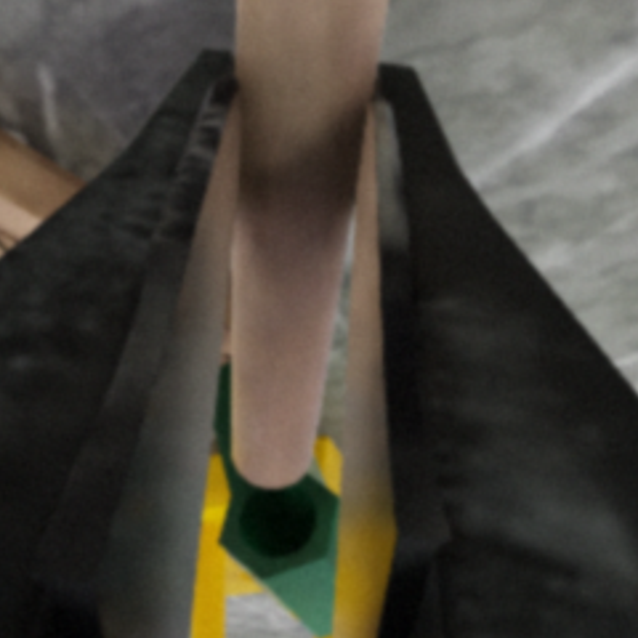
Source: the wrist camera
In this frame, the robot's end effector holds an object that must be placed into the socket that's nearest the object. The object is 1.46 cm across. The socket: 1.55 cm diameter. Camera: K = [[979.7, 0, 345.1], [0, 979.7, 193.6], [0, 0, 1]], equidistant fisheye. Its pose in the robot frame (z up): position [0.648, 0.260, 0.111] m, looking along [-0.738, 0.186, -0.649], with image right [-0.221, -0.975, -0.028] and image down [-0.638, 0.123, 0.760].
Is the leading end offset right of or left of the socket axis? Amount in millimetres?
2.8 mm right
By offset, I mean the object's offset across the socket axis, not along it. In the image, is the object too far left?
No
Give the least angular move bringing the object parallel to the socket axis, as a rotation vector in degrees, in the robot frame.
[0, 1, 18]
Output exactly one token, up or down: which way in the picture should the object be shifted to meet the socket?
down
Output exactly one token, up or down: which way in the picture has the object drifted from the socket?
up
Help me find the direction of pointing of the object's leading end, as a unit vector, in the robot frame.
[-0.95, 0.32, -0.01]
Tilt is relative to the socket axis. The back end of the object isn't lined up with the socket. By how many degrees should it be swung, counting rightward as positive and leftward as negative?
-18°
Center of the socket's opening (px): [277, 519]
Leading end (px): [272, 452]
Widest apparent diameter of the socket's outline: 80 px
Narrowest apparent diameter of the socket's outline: 71 px
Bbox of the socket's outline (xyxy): [239, 483, 316, 557]
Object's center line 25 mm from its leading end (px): [277, 387]
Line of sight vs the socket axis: 27°
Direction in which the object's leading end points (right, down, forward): [-0.10, 0.64, 0.77]
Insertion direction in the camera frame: [0.22, 0.64, 0.74]
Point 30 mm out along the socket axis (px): [227, 453]
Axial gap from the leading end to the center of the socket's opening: 14.1 mm
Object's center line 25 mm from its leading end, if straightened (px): [228, 385]
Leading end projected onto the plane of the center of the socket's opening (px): [292, 482]
